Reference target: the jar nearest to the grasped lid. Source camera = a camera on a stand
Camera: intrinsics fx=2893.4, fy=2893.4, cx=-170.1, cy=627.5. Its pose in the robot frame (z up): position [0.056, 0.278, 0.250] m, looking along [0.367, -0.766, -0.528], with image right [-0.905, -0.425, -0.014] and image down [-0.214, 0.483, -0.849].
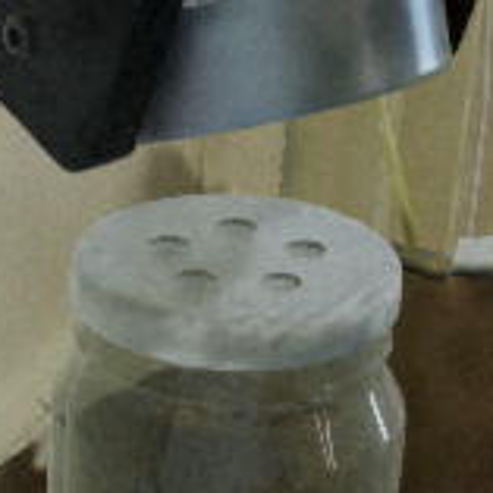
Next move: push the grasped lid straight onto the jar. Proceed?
No. Tilt the grasped lid's tail end 14° right and 15° closer to the camera, pivoting on its bottom. Shift the grasped lid 1 mm left and 2 mm closer to the camera. Then guide it straight on.
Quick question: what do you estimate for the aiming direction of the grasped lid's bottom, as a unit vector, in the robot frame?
[-0.30, 0.18, -0.94]
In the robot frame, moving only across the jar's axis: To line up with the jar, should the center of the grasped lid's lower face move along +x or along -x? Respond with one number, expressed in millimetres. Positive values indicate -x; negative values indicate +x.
-1
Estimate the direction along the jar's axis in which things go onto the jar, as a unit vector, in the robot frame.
[0.00, 0.00, -1.00]
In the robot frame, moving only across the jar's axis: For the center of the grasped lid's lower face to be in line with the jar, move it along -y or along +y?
+y
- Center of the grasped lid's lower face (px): [256, 104]
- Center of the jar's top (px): [237, 255]
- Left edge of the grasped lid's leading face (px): [65, 143]
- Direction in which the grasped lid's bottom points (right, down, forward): [0.21, 0.95, 0.25]
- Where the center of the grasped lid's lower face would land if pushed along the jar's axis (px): [247, 249]
